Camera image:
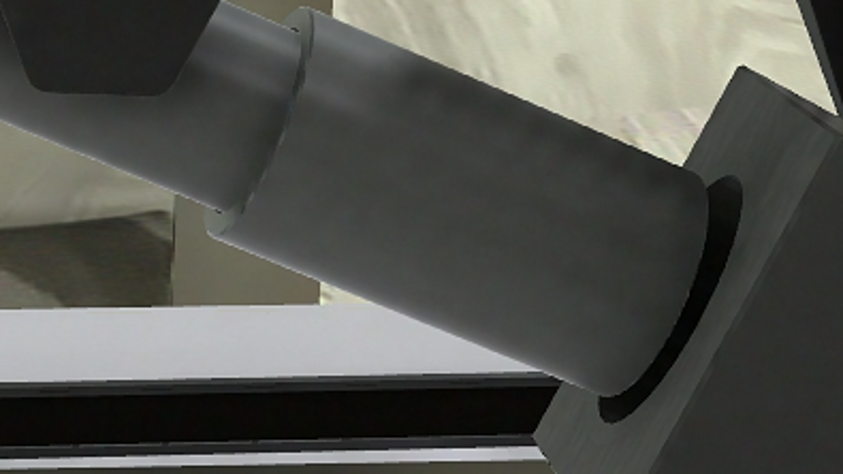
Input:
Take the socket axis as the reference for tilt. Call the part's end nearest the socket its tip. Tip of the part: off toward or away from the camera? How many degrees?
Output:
Away, 4°
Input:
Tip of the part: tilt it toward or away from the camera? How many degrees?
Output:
Toward, 4°
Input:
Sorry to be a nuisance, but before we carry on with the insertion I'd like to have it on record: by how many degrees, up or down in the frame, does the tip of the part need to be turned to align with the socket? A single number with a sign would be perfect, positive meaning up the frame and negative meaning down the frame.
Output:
-5°
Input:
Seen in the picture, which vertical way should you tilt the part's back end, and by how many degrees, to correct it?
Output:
Up, 5°
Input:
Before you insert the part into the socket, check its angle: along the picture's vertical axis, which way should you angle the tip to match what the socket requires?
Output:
Down
